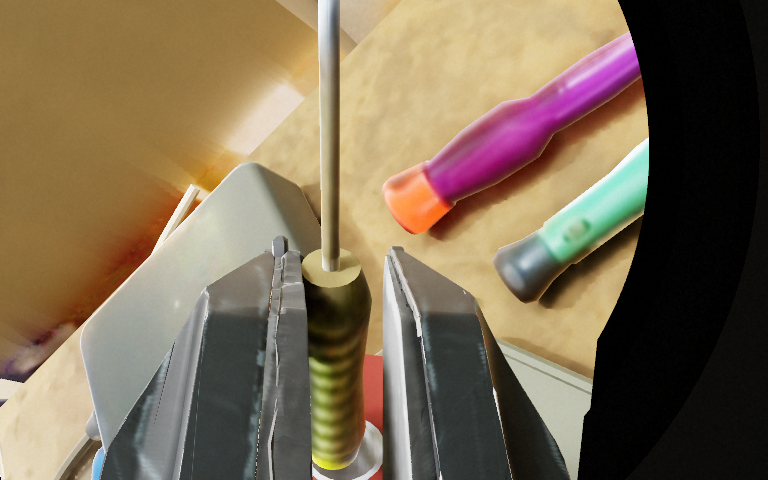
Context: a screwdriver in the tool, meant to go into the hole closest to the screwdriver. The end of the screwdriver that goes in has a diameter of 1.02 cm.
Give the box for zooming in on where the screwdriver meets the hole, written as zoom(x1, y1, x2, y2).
zoom(230, 230, 480, 480)
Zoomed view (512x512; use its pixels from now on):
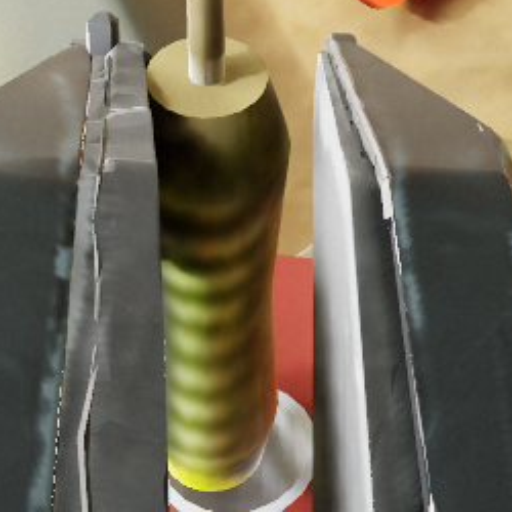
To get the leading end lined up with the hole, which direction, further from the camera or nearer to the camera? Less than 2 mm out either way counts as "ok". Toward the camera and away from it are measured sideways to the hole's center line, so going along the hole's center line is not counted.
ok
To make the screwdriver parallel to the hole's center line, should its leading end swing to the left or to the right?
Right
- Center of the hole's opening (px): (233, 449)
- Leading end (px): (212, 448)
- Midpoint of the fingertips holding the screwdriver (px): (217, 62)
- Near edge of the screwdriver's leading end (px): (215, 494)
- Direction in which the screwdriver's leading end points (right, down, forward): [-0.03, 0.76, 0.65]
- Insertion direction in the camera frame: [0.00, 0.76, 0.65]
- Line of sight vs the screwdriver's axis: 35.6 degrees
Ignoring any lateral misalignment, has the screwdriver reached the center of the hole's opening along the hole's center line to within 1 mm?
Yes
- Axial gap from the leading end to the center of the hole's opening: 0.5 mm
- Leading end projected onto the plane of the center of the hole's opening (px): (212, 452)
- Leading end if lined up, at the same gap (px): (233, 446)
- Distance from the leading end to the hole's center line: 1.7 mm
